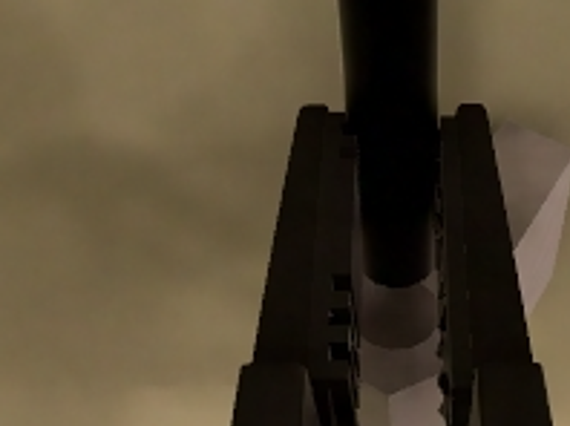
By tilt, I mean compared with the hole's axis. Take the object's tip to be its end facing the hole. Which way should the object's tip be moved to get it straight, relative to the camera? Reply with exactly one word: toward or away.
away
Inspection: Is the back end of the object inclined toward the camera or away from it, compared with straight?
The back end is inclined 2° away from the camera.
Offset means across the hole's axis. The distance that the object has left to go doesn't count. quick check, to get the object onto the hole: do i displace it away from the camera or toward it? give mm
toward the camera, 4.1 mm
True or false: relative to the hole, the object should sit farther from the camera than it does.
False
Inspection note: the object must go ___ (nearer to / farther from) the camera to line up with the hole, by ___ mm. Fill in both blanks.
Nearer to, 4.1 mm
